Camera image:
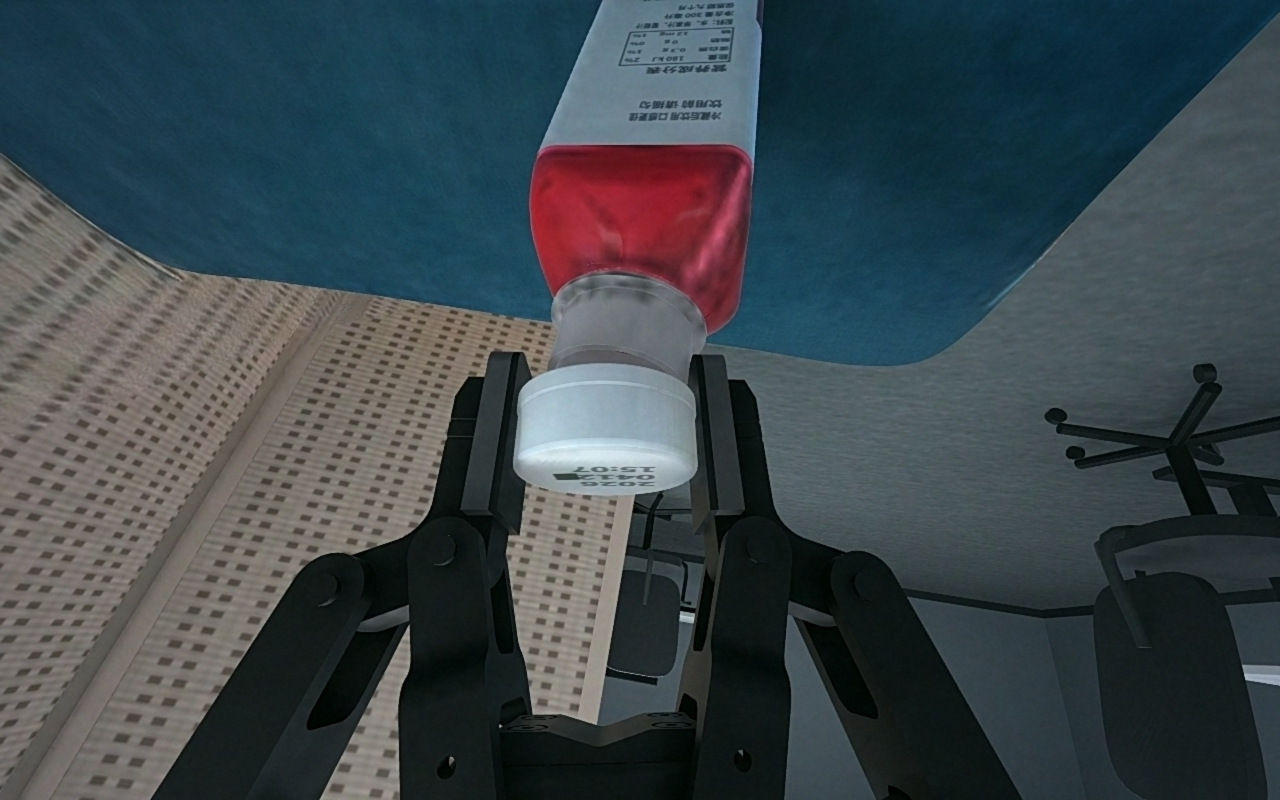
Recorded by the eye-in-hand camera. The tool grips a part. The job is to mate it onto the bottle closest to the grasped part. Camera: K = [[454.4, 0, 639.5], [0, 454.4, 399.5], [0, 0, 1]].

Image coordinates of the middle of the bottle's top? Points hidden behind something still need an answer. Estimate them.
(616,386)

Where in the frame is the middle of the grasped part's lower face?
(607,404)

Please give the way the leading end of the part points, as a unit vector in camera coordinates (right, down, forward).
[-0.01, -0.91, 0.42]

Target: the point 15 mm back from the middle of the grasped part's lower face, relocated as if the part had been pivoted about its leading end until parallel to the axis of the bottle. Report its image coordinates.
(594,465)

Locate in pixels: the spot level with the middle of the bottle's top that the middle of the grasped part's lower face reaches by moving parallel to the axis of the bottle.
(612,382)

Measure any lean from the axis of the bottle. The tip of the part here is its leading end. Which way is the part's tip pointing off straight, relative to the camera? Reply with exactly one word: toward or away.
toward

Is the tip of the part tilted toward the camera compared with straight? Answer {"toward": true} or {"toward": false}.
{"toward": true}

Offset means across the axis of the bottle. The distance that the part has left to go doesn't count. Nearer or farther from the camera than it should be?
nearer
